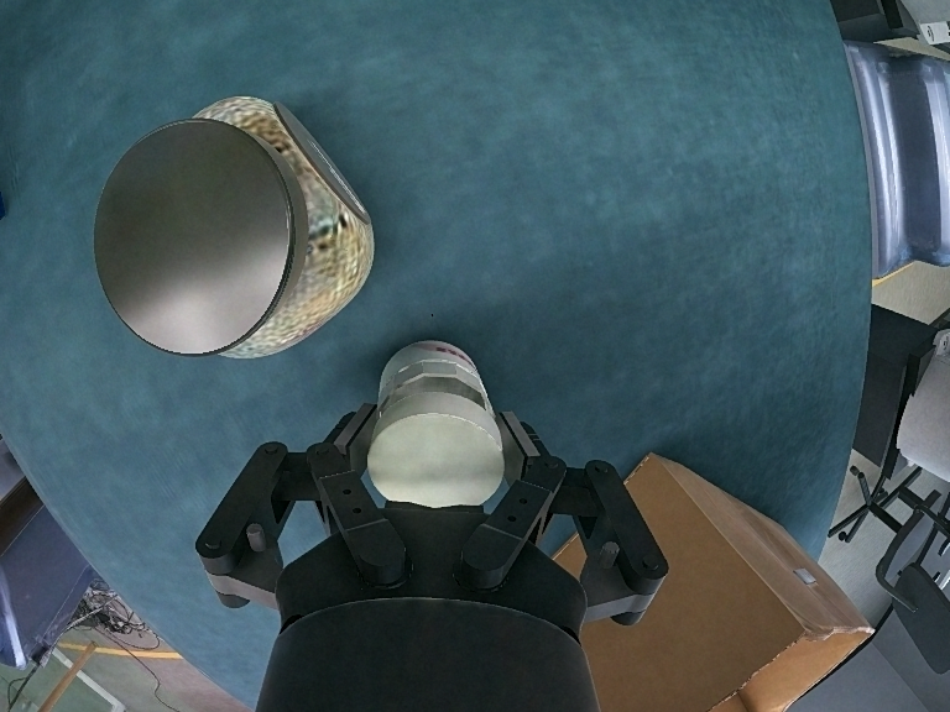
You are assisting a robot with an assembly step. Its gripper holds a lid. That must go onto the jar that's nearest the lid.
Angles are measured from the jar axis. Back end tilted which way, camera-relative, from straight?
Away from the camera.

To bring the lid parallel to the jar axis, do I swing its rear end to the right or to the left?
right

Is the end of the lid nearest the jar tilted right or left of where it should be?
right

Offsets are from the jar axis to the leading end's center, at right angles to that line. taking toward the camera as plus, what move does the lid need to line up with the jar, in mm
+4.3 mm

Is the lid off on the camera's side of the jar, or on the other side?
the other side

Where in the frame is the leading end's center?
(436, 445)

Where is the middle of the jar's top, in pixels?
(435, 428)

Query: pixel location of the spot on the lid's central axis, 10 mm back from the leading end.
(436, 461)

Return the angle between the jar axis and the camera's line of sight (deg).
30

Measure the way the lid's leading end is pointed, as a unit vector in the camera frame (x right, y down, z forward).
[-0.04, -0.46, 0.89]

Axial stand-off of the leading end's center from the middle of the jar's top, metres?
0.0068 m

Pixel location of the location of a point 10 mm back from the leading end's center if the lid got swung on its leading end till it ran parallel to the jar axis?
(438, 458)

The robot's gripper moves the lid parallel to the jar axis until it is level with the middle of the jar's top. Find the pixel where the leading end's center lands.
(435, 437)

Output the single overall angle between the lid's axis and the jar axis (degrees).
10
